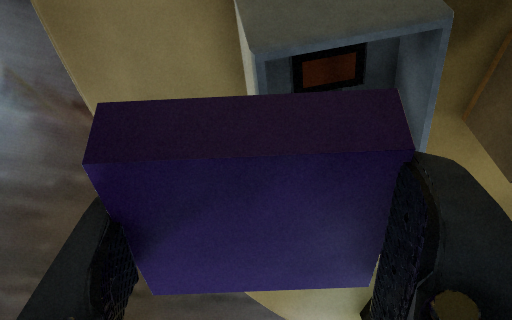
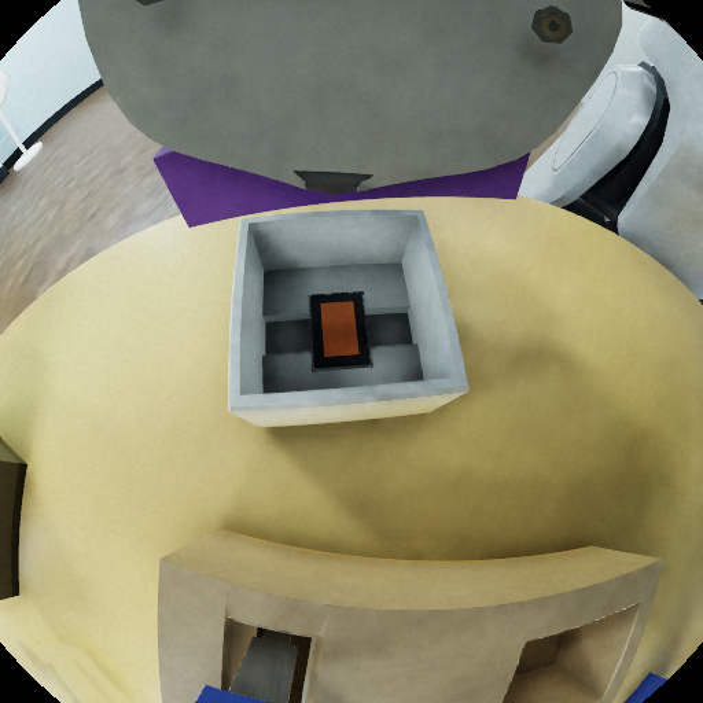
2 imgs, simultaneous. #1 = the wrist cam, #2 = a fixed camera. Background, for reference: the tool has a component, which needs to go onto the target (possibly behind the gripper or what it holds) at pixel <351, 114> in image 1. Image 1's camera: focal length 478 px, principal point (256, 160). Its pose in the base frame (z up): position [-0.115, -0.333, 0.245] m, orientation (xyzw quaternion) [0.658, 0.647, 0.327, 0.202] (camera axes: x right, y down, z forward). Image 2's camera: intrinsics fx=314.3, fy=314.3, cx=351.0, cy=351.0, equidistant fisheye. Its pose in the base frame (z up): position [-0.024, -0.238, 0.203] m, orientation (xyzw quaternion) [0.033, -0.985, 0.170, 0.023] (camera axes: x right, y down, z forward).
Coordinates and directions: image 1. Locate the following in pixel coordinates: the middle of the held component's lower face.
(253, 182)

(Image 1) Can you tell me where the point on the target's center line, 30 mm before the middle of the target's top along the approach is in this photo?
(385, 183)

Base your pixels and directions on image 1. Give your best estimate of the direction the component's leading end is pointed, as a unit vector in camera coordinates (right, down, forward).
[-0.02, -0.79, 0.62]

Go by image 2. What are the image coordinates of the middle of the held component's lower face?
(344, 135)

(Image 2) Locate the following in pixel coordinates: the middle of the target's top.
(341, 288)

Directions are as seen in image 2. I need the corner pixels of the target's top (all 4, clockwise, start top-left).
(239, 216), (424, 208), (471, 388), (226, 410)

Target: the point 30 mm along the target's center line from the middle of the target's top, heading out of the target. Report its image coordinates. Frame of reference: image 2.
(346, 201)

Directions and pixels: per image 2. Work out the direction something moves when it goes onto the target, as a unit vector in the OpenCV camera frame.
[-0.06, 0.33, 0.94]

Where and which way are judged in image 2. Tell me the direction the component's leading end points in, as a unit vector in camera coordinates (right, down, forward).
[0.07, 0.47, 0.88]

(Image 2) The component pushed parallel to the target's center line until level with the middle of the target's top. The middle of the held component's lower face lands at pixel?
(341, 195)

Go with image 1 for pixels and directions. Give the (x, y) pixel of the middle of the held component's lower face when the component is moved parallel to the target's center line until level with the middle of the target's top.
(241, 128)

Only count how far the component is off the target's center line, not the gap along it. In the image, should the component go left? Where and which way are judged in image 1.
No

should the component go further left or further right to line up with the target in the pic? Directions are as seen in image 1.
further right

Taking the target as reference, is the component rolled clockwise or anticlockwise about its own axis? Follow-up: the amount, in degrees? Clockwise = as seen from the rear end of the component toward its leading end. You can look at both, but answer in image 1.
3° clockwise

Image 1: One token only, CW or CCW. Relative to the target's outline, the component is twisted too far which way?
CW

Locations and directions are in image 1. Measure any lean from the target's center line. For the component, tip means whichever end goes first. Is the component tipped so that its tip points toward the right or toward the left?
Its tip points toward the right.

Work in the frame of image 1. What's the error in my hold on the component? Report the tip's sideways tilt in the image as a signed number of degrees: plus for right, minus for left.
10°

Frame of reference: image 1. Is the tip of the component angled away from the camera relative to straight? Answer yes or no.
no
